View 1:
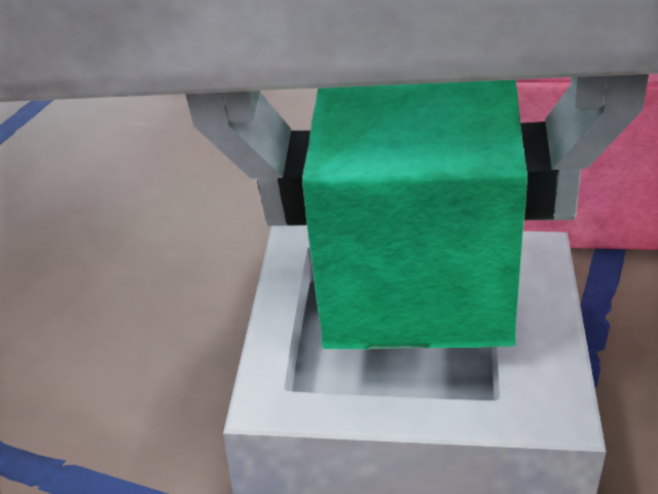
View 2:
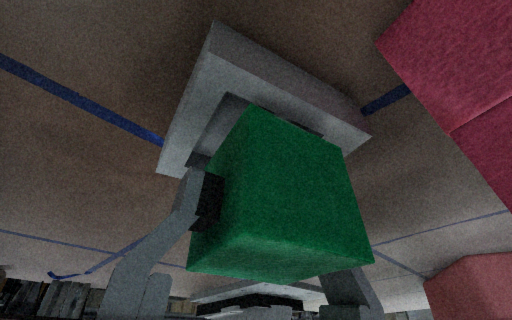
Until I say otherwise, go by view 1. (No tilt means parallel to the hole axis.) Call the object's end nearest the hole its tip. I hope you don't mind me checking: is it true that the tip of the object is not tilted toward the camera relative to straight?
Yes
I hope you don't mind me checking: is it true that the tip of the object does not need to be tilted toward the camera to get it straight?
No
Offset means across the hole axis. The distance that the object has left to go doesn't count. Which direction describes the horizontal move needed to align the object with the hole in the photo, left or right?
Left
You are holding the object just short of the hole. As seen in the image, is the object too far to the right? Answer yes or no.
Yes
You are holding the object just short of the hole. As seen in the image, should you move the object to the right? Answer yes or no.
No
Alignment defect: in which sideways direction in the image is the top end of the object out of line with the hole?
Left
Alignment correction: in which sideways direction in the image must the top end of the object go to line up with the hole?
Right
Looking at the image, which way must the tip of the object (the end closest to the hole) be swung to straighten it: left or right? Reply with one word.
left
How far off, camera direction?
6.7 mm too far from the camera.
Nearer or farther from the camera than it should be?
farther
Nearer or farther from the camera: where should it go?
nearer
